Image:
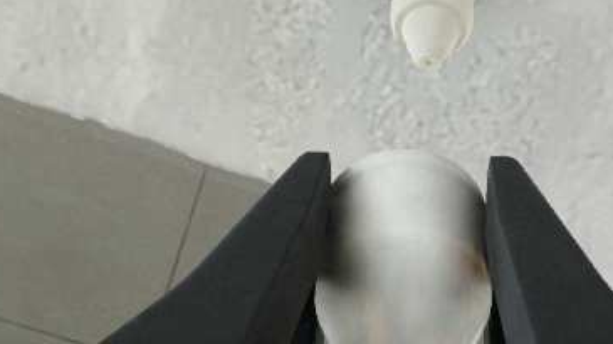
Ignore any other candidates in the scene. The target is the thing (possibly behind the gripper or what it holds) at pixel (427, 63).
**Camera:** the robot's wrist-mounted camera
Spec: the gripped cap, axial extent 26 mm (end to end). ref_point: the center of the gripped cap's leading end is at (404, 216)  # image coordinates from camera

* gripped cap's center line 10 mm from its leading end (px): (404, 273)
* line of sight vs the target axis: 34.6 degrees
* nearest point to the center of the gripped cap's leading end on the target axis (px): (403, 231)
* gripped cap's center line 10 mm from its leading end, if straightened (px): (394, 280)

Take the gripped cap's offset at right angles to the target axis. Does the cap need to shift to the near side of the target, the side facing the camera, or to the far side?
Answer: far

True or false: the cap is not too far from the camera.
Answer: True

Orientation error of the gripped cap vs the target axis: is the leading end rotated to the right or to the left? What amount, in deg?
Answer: 5.0 degrees left

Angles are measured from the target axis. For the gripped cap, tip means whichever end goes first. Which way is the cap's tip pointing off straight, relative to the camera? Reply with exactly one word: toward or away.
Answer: away

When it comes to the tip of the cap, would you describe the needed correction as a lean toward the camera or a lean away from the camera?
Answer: Toward
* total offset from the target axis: 2.4 mm
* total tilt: 8.3 degrees
